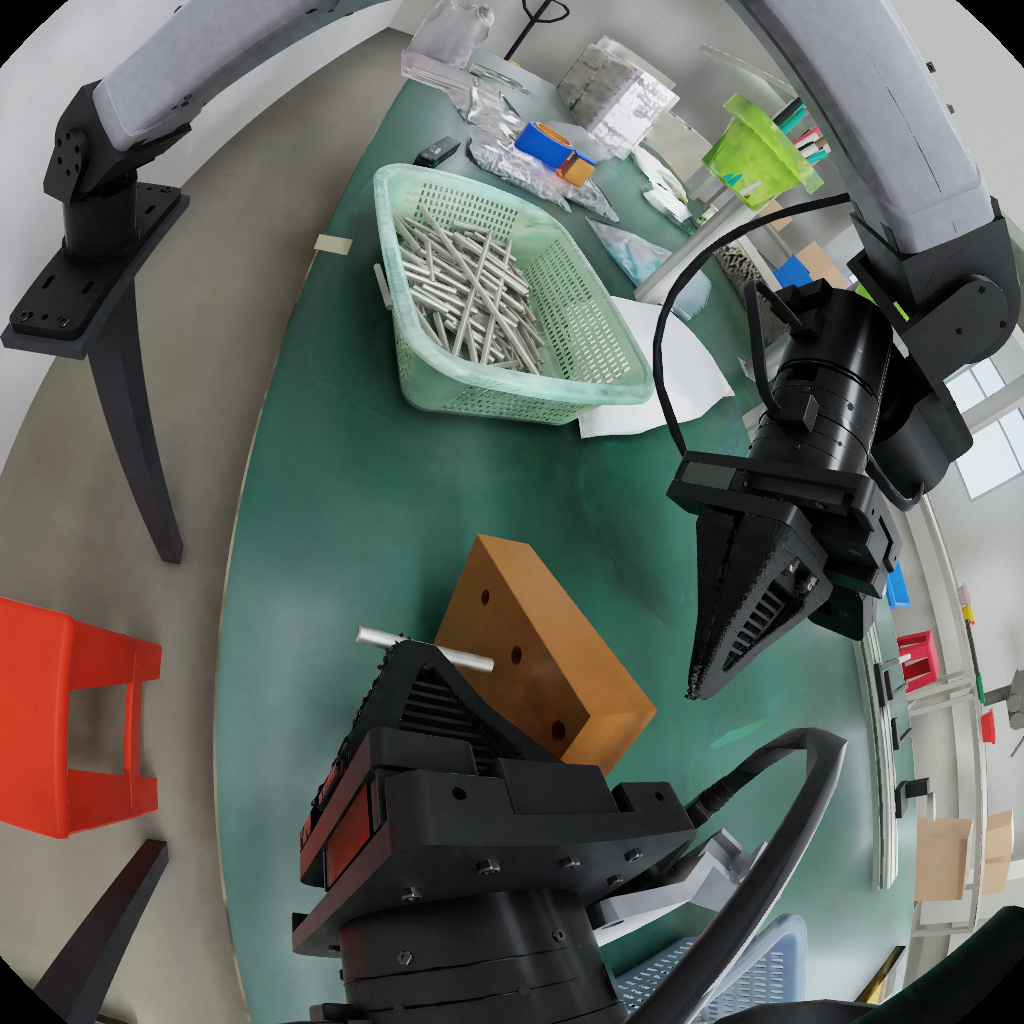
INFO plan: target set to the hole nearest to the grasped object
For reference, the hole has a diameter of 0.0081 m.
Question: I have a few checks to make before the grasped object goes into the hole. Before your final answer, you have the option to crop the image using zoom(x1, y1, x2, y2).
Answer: zoom(410, 590, 540, 720)
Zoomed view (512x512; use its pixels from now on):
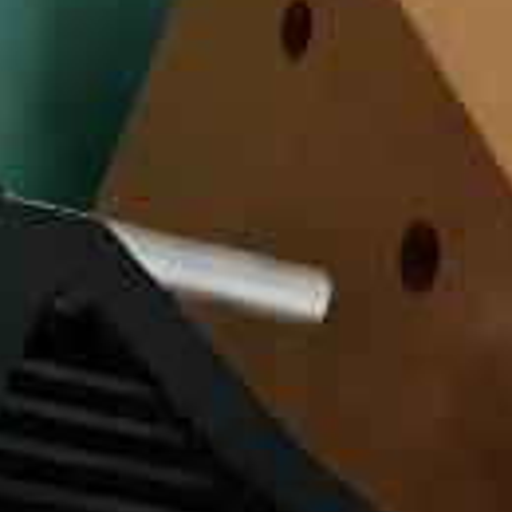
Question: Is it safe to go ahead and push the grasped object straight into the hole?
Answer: Not yet. Swing the grasped object's tail end 8° toward the bottom of the picture, pivoting on its leading end. Shift the grasped object 5 mm toward the top of the picture and 4 mm nearer to the camera. Then slide it straight in.
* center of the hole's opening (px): [418, 257]
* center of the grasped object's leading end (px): [318, 299]
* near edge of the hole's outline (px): [439, 257]
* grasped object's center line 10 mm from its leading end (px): [231, 280]
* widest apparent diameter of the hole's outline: 77 px
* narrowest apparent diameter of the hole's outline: 40 px
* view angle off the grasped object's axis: 61°
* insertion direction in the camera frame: [0.86, 0.21, 0.47]
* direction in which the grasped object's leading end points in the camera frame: [0.84, 0.33, 0.43]
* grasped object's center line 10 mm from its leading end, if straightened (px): [229, 293]
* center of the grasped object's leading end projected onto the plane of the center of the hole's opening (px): [394, 303]
